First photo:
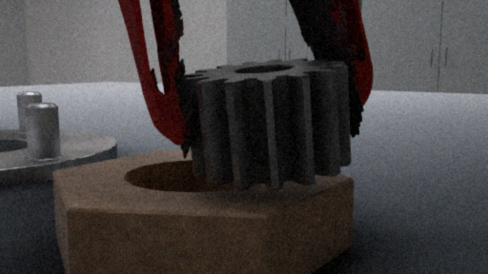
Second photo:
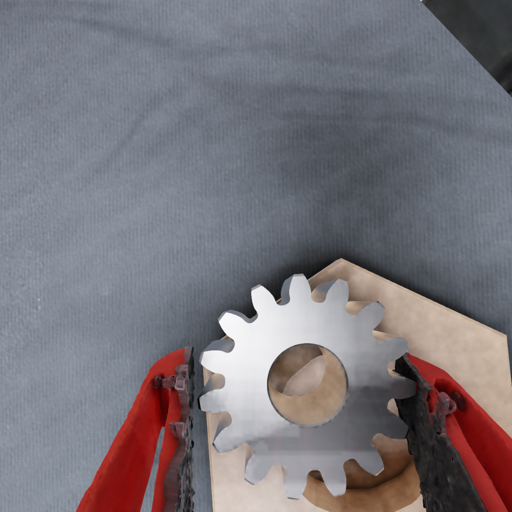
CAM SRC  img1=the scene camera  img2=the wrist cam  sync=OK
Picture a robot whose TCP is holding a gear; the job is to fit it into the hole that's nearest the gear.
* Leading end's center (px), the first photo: (271, 163)
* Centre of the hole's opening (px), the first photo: (198, 173)
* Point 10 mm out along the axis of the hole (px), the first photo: (198, 140)
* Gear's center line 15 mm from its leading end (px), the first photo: (267, 109)
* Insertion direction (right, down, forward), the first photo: [0.00, 0.99, 0.15]
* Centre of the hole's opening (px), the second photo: (356, 433)
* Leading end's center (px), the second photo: (294, 365)
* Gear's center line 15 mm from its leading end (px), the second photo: (301, 375)
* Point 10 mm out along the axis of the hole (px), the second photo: (361, 448)
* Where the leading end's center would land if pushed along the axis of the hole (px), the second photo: (295, 361)
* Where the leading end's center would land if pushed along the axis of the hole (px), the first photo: (271, 183)

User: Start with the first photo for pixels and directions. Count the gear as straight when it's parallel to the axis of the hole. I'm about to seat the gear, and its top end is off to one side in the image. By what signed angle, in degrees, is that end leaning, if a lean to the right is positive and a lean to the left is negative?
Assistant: -5°

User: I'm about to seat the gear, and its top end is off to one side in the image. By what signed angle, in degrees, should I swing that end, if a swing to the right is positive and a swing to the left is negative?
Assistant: 5°

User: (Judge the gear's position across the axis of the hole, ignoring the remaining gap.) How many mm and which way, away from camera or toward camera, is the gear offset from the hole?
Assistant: 12.2 mm toward the camera.

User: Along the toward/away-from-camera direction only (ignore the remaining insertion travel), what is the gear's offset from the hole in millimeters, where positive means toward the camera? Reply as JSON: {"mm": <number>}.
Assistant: {"mm": 12.2}

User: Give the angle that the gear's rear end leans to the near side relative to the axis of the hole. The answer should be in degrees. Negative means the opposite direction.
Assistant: 6

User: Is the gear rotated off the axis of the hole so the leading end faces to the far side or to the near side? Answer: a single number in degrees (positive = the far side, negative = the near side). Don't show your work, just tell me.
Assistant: 6

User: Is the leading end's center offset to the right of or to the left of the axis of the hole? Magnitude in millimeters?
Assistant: 20.4 mm right
